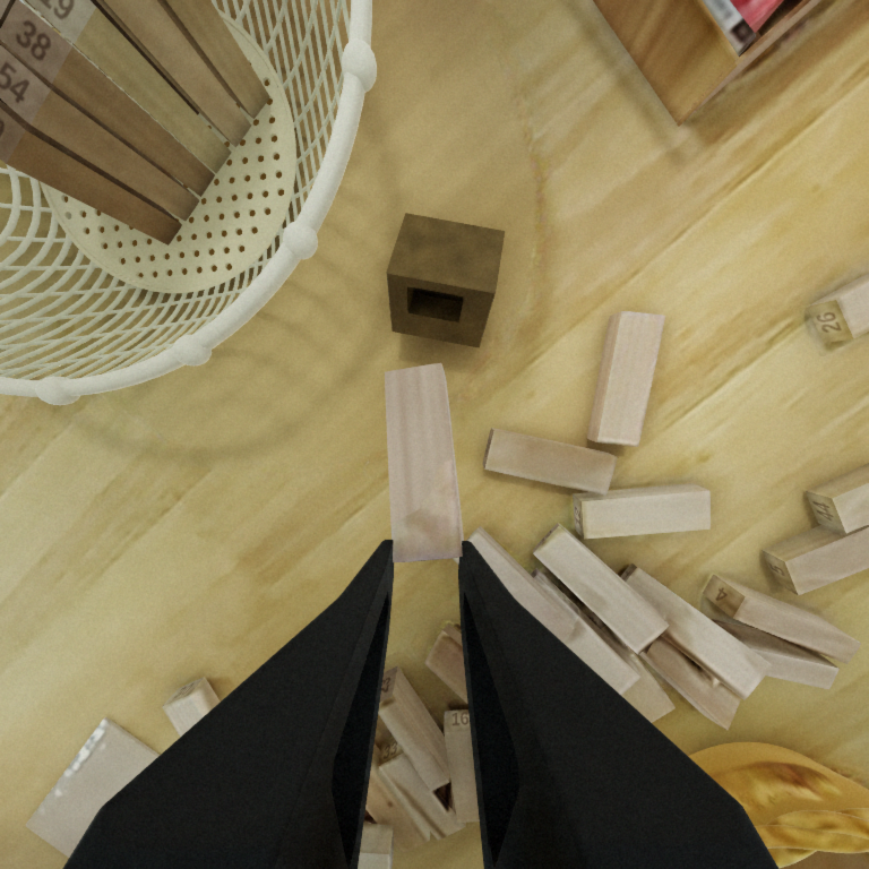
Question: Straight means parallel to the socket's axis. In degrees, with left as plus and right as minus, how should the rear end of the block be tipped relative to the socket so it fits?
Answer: +16°
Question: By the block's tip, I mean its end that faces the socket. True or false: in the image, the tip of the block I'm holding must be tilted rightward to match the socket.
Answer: True
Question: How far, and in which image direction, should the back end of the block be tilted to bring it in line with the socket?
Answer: 16° to the left
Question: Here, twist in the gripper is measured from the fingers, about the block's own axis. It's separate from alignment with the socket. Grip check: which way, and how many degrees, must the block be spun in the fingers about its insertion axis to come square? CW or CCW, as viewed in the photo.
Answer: CW 11°
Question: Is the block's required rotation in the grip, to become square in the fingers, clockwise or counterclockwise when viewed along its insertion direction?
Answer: Clockwise
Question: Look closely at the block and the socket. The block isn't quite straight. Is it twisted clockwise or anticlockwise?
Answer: anticlockwise
